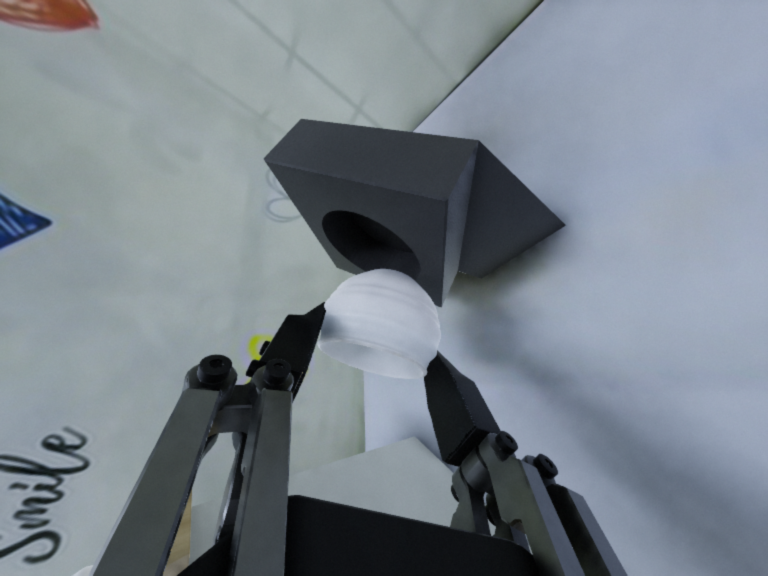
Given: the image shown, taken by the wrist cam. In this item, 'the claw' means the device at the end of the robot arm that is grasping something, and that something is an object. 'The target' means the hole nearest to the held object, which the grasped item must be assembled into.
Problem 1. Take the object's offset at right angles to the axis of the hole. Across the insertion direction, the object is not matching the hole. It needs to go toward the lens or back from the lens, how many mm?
Back from the lens, 7.6 mm.
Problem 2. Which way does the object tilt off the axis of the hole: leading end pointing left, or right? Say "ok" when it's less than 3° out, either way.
left
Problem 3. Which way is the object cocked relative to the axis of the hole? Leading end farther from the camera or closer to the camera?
farther
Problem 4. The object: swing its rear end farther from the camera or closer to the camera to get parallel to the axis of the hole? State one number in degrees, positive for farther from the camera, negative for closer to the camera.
11
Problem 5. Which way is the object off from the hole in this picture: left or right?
right
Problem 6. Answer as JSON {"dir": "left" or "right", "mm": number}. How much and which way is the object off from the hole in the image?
{"dir": "right", "mm": 20.7}
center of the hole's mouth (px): (370, 251)
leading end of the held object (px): (391, 284)
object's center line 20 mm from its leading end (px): (383, 315)
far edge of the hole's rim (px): (363, 270)
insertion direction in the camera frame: [0.45, -0.83, 0.33]
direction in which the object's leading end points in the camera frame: [0.24, -0.84, 0.49]
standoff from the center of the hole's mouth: 14.4 mm
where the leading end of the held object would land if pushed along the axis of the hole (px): (402, 264)
